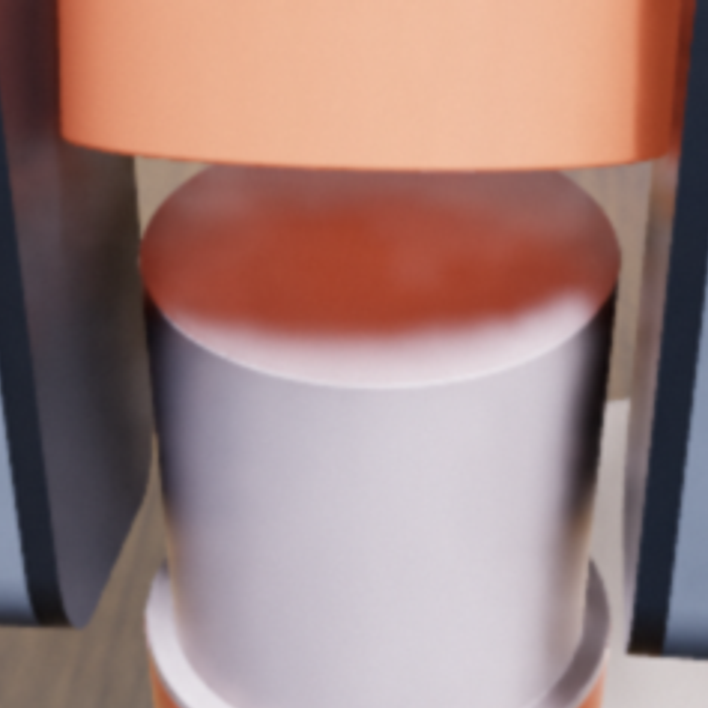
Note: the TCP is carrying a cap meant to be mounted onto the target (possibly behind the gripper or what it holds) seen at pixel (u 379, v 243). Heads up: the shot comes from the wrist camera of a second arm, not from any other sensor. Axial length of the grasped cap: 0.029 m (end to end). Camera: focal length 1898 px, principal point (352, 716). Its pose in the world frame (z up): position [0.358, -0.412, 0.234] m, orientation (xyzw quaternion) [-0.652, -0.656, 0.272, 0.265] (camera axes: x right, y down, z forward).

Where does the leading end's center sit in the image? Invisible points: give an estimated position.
(365, 141)
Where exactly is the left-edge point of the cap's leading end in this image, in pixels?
(65, 134)
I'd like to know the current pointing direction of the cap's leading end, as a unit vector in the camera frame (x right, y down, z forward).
[-0.02, 0.93, 0.37]
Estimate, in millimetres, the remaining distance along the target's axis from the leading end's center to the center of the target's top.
7.9 mm
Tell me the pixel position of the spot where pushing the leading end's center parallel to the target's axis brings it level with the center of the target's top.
(365, 293)
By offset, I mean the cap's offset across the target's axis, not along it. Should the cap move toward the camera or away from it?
away
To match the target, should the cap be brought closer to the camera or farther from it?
Farther
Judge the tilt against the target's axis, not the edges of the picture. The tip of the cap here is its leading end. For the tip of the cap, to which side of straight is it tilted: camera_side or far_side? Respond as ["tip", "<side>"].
["tip", "camera_side"]
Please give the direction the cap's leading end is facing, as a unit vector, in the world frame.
[0.41, -0.03, -0.91]
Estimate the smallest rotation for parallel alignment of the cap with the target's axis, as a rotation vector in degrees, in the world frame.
[2, 24, 0]
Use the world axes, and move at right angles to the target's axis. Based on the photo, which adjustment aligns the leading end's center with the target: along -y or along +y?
+y
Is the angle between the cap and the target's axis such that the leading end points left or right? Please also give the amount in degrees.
Left, 1°
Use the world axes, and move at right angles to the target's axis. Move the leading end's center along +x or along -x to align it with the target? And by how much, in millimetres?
-x, 4.4 mm
